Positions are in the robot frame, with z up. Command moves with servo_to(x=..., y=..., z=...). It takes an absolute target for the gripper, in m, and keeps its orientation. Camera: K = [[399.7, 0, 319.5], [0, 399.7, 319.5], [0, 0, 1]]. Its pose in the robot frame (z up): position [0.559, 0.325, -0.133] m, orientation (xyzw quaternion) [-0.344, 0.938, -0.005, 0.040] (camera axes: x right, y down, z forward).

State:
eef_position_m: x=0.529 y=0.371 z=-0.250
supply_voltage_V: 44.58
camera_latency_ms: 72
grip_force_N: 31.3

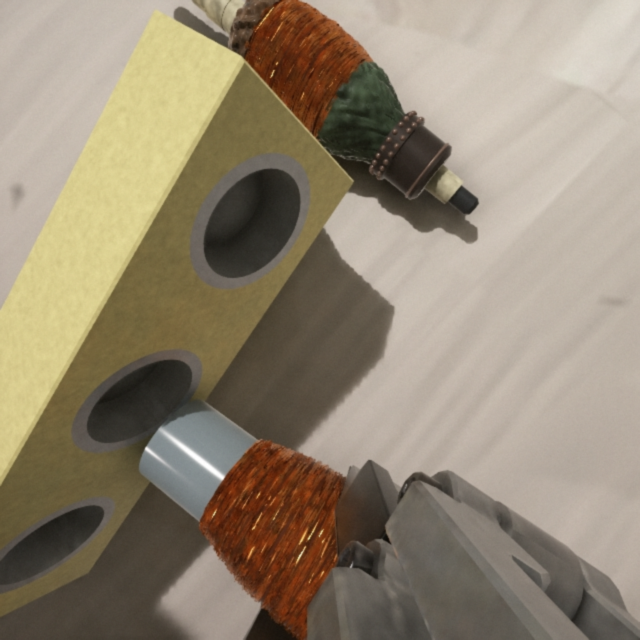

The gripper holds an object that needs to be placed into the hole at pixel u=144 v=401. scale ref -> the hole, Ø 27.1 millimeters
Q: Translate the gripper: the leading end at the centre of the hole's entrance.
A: servo_to(x=0.538, y=0.362, z=-0.235)

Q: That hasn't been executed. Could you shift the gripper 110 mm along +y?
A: servo_to(x=0.529, y=0.481, z=-0.250)

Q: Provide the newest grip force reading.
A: 31.3 N
